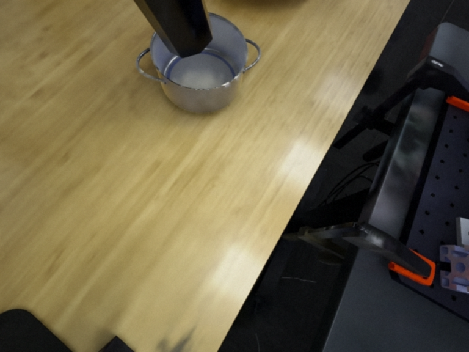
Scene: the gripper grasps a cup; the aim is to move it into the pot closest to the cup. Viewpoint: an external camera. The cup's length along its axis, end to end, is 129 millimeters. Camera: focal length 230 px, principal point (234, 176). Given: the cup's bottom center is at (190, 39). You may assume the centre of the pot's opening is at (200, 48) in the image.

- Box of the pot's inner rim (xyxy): [151, 12, 246, 88]
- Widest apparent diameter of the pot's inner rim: 96 px
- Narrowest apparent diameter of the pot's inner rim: 76 px
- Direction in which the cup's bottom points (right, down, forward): [0.24, 0.32, 0.92]
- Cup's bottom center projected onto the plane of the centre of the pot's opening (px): (191, 48)
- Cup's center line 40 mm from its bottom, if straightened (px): (187, 4)

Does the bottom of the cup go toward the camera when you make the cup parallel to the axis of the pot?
No

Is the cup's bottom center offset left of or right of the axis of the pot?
Left

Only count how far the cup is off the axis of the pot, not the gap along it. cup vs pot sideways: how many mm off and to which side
9.8 mm, left

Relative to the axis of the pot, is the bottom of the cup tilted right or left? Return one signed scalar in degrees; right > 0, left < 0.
19

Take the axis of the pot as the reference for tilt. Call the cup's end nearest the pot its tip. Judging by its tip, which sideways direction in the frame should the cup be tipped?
Left
